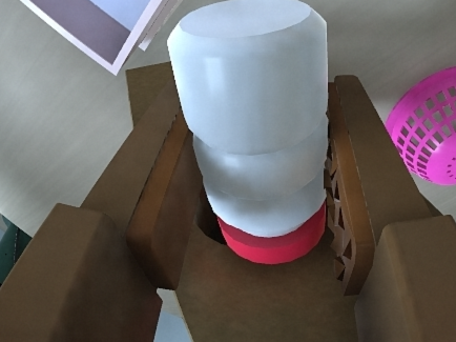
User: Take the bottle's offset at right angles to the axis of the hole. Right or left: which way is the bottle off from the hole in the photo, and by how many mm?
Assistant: Right, 6.2 mm
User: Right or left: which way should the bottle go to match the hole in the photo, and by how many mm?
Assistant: Left, 6.2 mm
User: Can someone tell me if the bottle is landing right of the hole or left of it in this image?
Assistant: It's landing right of it.
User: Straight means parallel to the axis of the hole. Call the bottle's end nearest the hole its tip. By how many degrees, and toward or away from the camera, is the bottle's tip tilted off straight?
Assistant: 6 degrees, toward the camera.
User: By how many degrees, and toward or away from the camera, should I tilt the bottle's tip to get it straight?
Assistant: 6 degrees, away from the camera.
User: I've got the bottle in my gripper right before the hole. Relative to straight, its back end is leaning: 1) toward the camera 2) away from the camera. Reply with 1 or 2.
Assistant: 2
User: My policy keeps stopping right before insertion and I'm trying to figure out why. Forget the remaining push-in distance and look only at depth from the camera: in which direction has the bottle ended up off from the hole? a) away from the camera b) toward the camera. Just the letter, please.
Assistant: b
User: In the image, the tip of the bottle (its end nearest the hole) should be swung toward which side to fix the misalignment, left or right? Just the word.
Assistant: left
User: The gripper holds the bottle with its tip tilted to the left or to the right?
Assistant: The tip is tilted to the right.
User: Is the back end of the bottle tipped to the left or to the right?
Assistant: left
